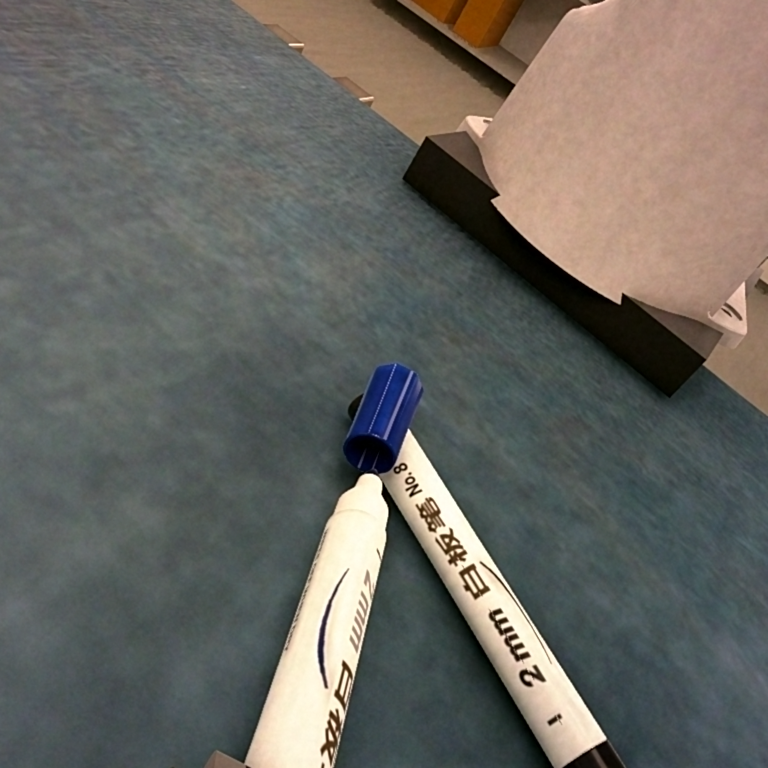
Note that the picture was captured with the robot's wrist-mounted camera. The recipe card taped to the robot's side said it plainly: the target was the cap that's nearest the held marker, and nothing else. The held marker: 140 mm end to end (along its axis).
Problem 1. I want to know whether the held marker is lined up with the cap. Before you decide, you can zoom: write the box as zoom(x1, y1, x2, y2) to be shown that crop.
zoom(270, 410, 460, 600)
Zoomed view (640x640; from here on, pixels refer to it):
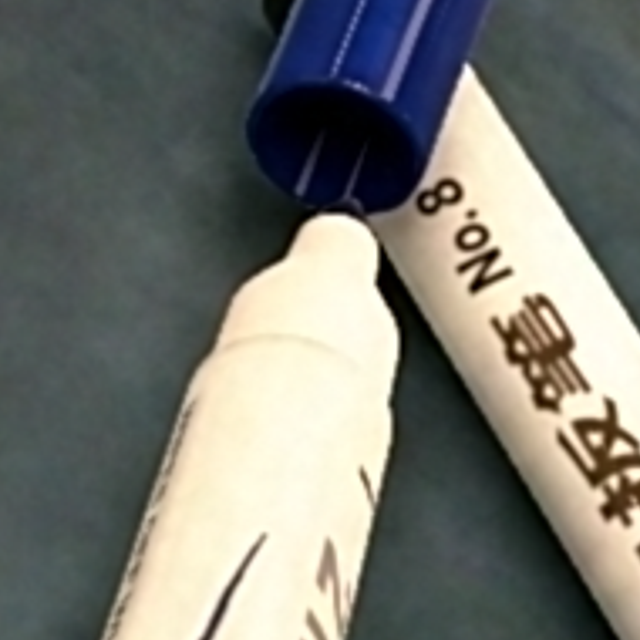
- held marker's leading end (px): [349, 205]
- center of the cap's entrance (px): [334, 150]
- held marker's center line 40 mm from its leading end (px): [251, 548]
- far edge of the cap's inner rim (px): [314, 202]
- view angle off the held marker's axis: 35.7°
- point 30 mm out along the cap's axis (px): [221, 436]
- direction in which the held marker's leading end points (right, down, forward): [0.15, -0.47, 0.87]
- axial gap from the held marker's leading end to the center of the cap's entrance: 2.5 mm
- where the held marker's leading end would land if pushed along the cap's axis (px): [357, 183]
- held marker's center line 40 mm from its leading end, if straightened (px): [195, 613]

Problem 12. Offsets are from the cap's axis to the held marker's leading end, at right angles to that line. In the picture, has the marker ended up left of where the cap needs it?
No

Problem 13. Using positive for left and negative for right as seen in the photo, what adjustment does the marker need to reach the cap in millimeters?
+2.7 mm

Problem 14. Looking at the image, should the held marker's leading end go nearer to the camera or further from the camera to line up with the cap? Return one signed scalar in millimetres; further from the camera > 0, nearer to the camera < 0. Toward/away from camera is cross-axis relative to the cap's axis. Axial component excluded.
-2.7

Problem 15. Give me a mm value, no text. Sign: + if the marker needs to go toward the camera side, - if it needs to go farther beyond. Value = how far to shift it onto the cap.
2.7

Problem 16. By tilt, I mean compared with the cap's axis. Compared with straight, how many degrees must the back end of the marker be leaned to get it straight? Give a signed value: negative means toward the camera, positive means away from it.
+11.5°

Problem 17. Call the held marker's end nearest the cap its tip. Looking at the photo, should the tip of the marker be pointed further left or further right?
It should be pointed further right.
